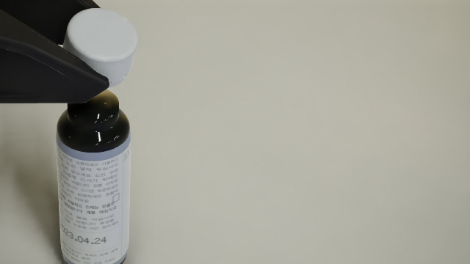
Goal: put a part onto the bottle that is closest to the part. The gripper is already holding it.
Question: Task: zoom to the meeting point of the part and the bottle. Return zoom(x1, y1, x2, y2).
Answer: zoom(10, 10, 150, 150)
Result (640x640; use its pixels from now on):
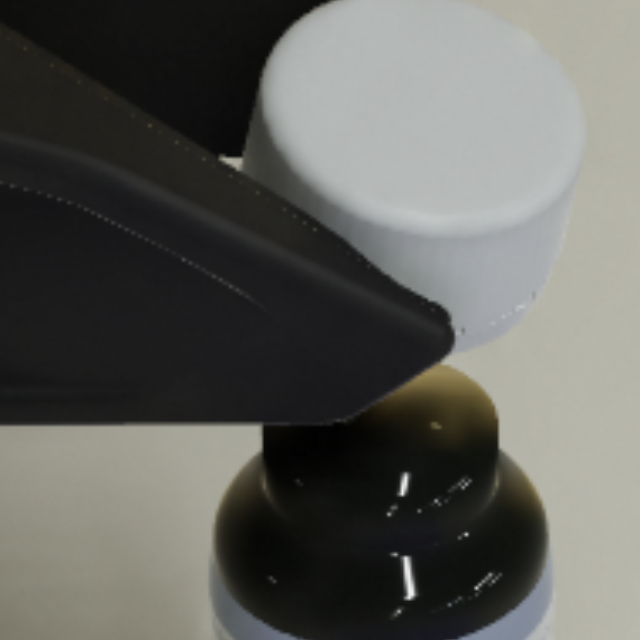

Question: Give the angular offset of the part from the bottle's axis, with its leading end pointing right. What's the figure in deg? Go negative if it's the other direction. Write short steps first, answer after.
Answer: Leading end at (395, 237)
10 mm back along its center line: (419, 138)
If it were straight, that would be at (393, 112)
The difference has a component of 25.8 px right
At about 15.53 px/mm, that's 25.8 / 15.53 = 1.7 mm
Its rear end leans asin(1.7 / 10) = 10° that way, so its leading end points left
Answer: -10

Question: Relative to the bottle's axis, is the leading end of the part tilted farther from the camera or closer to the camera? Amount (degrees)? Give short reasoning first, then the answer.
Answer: If it were straight, the part would be seen about 55° from end-on
It's seen about 42° from end-on
Its rear end leans 55 - 42 = 13° closer to the camera, so its leading end points farther from the camera
Answer: 13° farther

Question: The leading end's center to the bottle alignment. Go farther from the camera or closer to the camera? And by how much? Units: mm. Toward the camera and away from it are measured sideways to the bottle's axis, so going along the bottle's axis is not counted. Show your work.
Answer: Leading end at (395, 237), bottle at (380, 422)
Gap along the axis ≈ 13.2 mm
Pushed straight on, it lands at (396, 394)
Its miss has a component of 27.8 px farther from the camera
Scale that way ≈ 8.8 px/mm
Offset = 27.8 / 8.8 = 3.2 mm
Answer: 3.2 mm closer

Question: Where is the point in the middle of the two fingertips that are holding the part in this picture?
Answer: (417, 260)

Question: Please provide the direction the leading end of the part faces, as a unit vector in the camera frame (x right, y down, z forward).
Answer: [-0.28, 0.59, 0.76]

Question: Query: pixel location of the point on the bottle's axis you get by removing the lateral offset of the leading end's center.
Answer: (377, 265)
